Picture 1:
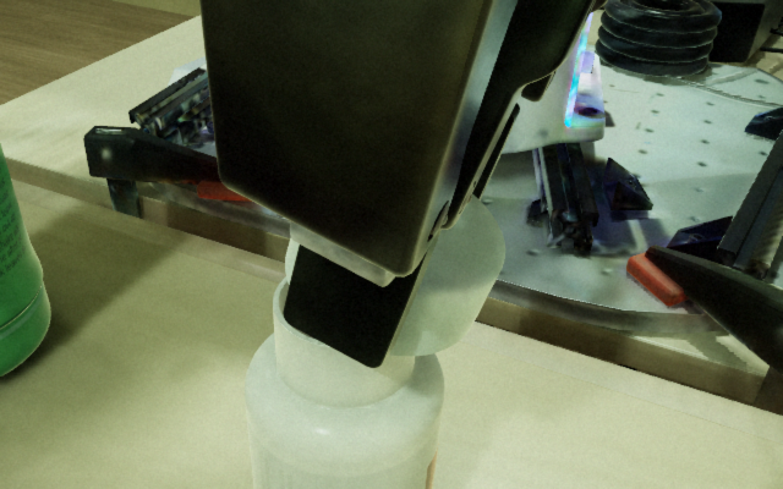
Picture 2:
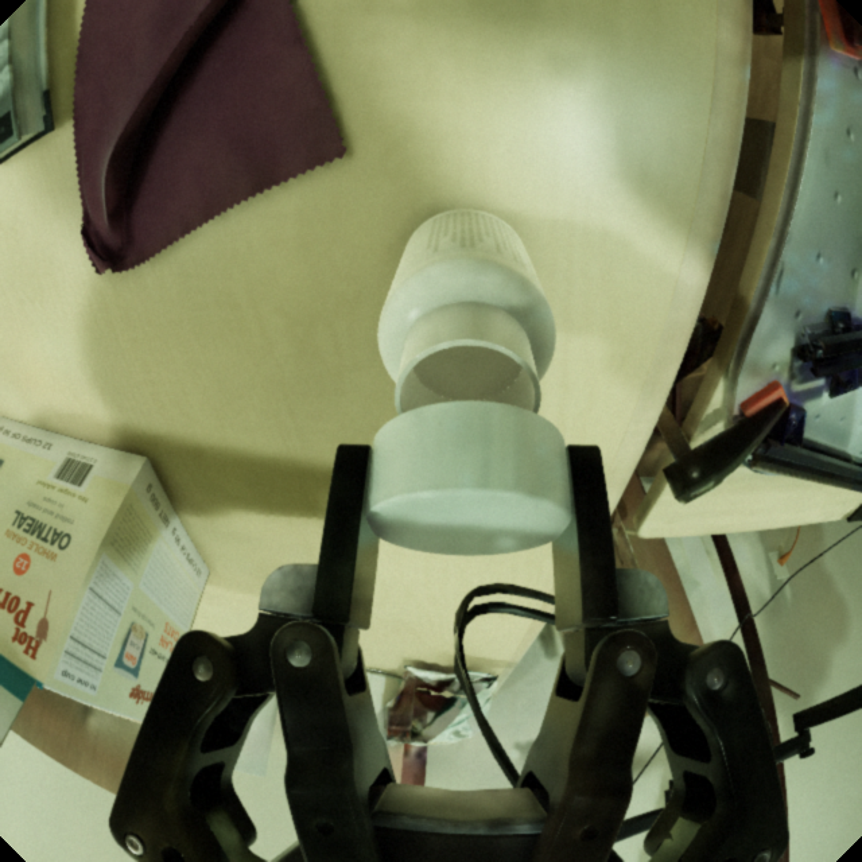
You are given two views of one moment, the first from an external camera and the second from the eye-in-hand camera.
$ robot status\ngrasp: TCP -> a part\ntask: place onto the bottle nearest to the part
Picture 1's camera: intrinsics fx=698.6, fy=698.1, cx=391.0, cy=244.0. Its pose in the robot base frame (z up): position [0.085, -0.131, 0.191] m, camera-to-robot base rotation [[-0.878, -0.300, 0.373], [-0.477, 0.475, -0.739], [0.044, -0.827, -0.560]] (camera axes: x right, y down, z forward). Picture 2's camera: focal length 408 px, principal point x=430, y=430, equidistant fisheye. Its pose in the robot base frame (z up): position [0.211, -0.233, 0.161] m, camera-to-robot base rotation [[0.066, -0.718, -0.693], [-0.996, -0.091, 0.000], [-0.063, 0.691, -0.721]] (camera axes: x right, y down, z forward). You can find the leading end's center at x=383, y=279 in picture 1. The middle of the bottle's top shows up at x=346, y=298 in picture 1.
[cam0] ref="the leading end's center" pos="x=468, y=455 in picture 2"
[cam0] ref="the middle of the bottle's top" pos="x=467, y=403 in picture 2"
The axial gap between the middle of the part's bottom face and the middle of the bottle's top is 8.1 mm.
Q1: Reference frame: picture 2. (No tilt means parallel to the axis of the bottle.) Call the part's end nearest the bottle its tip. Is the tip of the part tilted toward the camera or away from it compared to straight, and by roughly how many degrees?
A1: Toward the camera, 15°
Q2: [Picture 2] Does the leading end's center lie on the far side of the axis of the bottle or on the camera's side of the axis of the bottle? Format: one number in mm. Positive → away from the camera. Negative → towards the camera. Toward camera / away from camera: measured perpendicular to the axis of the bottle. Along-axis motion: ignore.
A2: +9
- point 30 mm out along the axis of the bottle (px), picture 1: x=347, y=185
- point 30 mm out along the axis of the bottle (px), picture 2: x=467, y=511
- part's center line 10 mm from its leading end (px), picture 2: x=468, y=495
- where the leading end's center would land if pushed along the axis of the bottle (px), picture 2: x=468, y=431
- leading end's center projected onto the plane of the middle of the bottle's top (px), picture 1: x=381, y=307
